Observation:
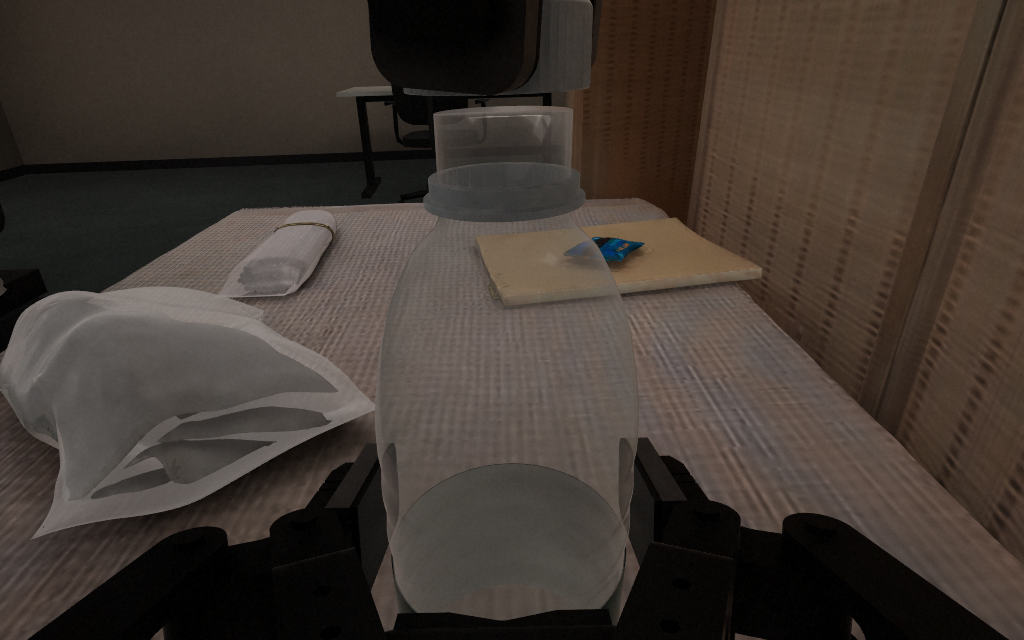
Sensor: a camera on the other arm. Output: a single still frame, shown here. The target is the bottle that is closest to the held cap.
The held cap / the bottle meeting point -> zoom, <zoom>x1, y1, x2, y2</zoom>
<zoom>330, 0, 680, 350</zoom>
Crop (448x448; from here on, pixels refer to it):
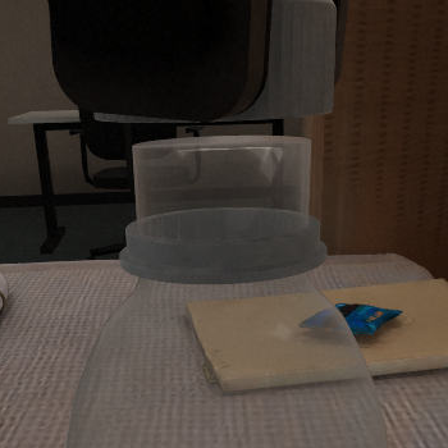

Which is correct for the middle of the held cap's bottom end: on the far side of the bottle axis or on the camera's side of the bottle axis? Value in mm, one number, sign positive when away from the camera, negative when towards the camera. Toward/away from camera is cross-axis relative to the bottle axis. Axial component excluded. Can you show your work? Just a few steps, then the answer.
Bottom at x=213, y=115, bottle at x=221, y=141
Gap along the axis ≈ 4.2 mm
Pushed straight on, it lands at x=215, y=148
Its miss has a component of 6.8 px towards the camera
Scale that way ≈ 0.67 px/mm
Offset = 6.8 / 0.67 = 10.1 mm
Answer: -10.1

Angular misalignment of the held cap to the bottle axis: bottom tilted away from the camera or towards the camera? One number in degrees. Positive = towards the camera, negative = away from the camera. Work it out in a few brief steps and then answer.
If it were straight, the held cap would be seen about 87° from end-on
It's seen about 87° from end-on
Its rear end leans 87 - 87 = 0°
Answer: 0

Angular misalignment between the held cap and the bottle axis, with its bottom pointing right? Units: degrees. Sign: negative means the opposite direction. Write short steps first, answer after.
Bottom at x=213, y=115
10 mm back along its center line: x=210, y=28
If it were straight, that would be at x=211, y=28
The difference has a component of 0.4 px left
At about 7.99 px/mm, that's 0.4 / 7.99 = 0.1 mm
Its rear end leans asin(0.1 / 10) = 1° that way, so its bottom points right
Answer: 1

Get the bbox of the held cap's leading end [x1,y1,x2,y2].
[95, 108, 332, 123]

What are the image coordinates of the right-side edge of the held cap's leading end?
x=332, y=111

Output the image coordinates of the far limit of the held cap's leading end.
x=214, y=109

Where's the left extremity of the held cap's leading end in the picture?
x=95, y=118

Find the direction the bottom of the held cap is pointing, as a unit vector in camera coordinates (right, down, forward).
[0.03, 0.91, 0.42]

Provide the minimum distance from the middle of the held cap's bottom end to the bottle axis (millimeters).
10.1 mm
